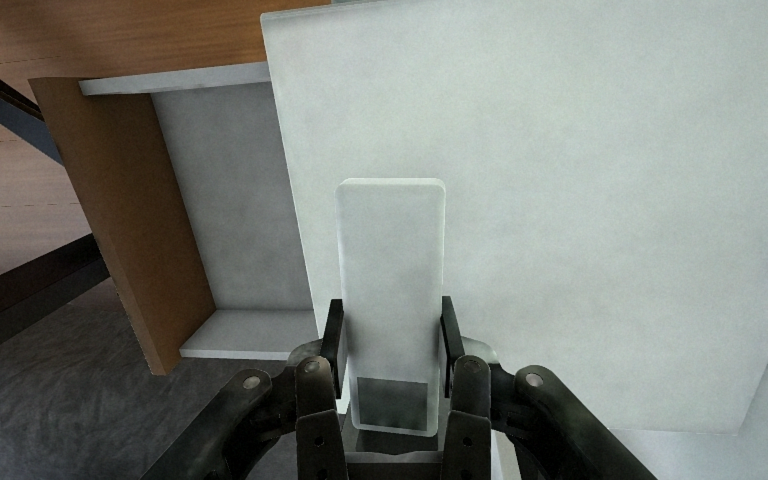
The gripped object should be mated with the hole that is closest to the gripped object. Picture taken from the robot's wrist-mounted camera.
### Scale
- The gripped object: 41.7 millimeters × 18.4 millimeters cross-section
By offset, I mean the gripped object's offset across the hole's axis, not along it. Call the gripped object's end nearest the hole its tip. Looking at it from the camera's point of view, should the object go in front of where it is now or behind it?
behind
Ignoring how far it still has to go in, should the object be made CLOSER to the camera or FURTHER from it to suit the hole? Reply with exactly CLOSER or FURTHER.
FURTHER
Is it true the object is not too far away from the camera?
Yes
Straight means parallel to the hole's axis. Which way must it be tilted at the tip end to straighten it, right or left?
right
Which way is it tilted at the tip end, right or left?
left
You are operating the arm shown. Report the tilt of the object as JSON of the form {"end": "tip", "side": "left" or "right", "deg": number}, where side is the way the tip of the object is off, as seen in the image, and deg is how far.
{"end": "tip", "side": "left", "deg": 5}
